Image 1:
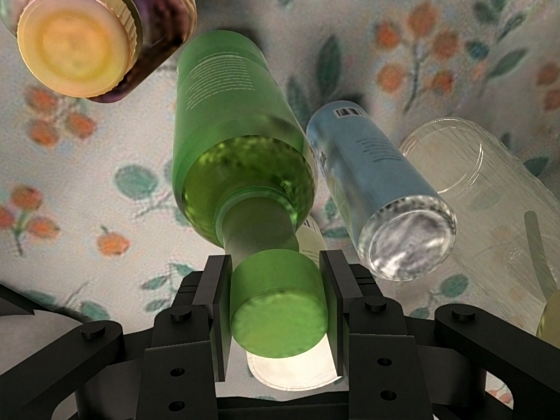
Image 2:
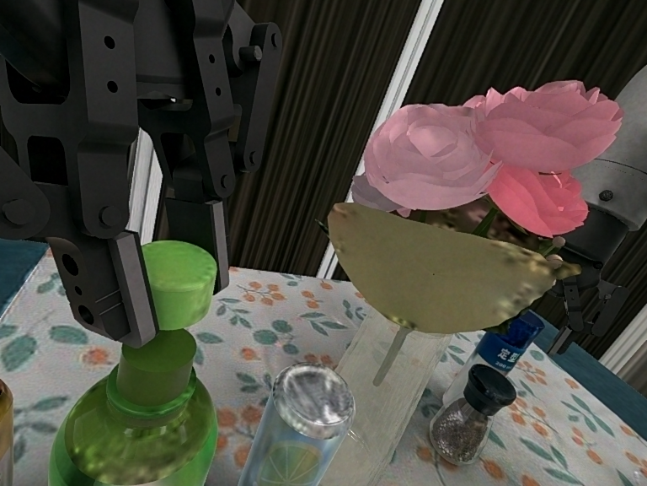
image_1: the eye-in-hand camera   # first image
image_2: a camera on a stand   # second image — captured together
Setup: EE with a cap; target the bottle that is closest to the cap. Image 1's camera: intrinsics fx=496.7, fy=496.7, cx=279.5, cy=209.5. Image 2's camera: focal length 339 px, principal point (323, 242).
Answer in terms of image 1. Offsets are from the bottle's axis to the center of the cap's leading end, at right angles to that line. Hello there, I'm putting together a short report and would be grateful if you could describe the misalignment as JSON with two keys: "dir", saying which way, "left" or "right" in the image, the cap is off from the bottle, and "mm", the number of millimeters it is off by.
{"dir": "right", "mm": 2}
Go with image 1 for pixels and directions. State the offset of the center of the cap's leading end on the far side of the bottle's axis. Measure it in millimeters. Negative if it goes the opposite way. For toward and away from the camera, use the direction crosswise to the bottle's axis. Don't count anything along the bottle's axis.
-2
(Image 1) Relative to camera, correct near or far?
Far
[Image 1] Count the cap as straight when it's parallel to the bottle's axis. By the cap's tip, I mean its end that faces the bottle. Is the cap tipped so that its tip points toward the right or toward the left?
Its tip points toward the right.
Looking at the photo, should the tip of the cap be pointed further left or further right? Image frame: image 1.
It should be pointed further left.
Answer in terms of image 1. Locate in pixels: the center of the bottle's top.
(262, 253)
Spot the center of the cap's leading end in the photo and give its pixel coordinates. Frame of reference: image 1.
(276, 284)
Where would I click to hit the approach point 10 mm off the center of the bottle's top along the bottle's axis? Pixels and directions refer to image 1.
(266, 271)
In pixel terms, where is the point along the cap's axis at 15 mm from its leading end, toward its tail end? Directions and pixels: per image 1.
(279, 319)
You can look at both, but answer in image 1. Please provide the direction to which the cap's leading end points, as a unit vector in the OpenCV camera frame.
[-0.07, -0.55, 0.83]
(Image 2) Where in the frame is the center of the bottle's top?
(161, 345)
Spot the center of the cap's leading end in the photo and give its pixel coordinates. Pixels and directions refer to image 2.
(169, 301)
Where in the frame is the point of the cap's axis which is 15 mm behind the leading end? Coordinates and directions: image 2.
(173, 268)
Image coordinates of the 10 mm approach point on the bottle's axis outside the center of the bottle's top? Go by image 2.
(165, 325)
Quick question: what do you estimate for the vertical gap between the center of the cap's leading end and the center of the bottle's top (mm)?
19 mm
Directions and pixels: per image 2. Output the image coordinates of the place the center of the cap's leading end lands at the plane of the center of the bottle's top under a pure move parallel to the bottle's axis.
(161, 341)
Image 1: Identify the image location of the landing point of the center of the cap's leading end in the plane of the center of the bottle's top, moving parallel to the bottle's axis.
(267, 248)
